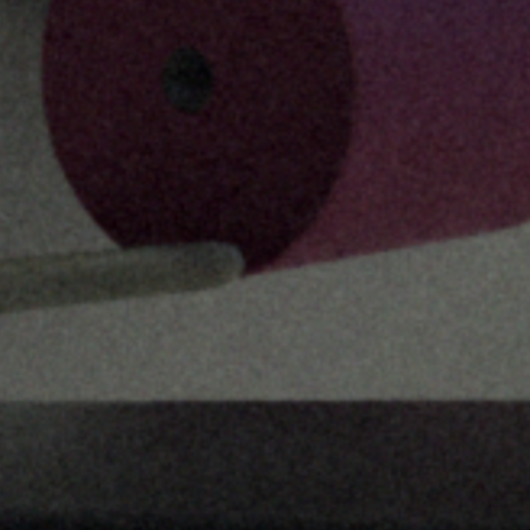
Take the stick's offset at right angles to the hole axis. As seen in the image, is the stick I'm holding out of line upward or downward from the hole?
downward
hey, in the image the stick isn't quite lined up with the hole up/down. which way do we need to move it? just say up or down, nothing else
up
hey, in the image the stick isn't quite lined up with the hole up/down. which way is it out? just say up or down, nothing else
down
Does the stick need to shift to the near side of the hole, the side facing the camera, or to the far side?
far
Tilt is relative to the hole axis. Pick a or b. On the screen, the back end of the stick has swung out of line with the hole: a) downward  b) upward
b
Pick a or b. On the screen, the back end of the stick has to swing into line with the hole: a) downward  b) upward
a
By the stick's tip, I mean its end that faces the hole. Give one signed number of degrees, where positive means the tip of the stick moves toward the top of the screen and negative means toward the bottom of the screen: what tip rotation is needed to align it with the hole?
2
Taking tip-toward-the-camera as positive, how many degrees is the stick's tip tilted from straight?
-5 degrees
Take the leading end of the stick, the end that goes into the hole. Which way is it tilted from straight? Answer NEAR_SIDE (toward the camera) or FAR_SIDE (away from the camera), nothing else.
FAR_SIDE
